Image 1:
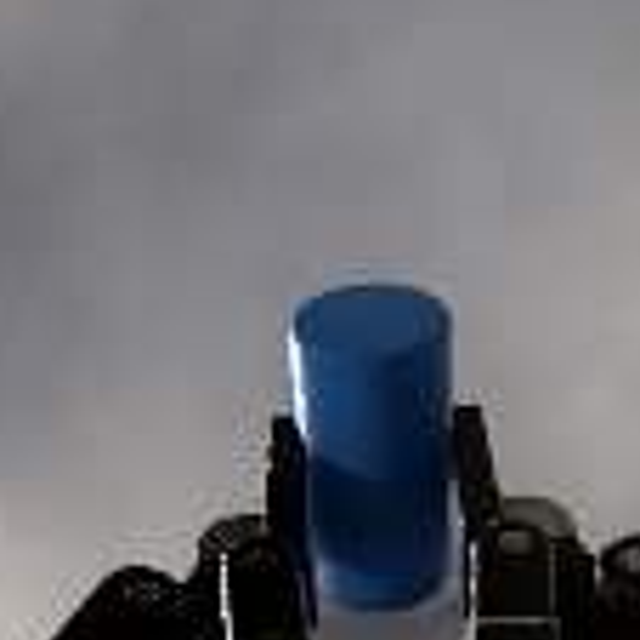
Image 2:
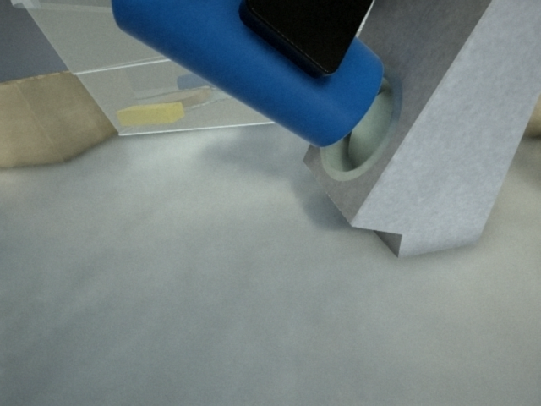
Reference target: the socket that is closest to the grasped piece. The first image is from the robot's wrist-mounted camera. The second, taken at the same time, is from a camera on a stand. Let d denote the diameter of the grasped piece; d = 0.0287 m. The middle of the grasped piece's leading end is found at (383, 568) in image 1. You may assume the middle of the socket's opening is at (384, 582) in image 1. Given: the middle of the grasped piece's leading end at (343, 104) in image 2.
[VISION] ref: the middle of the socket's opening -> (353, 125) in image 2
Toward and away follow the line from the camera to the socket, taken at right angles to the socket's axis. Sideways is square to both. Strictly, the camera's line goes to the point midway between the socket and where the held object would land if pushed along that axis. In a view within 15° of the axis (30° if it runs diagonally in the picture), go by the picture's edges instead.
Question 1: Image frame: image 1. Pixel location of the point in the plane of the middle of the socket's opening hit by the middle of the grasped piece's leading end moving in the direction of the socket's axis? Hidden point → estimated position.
(385, 592)

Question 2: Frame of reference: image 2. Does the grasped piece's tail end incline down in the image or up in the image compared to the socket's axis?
Up

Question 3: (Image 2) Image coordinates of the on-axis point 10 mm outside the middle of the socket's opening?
(326, 115)

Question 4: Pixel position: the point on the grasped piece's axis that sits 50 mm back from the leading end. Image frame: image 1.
(372, 354)

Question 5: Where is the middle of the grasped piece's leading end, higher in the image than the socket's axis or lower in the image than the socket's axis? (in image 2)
Higher

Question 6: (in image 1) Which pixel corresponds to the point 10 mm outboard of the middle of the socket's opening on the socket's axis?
(382, 539)

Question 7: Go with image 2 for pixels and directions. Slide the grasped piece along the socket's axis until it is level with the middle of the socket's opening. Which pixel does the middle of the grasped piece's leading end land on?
(358, 110)

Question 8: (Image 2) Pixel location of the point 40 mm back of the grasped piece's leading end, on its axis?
(219, 14)
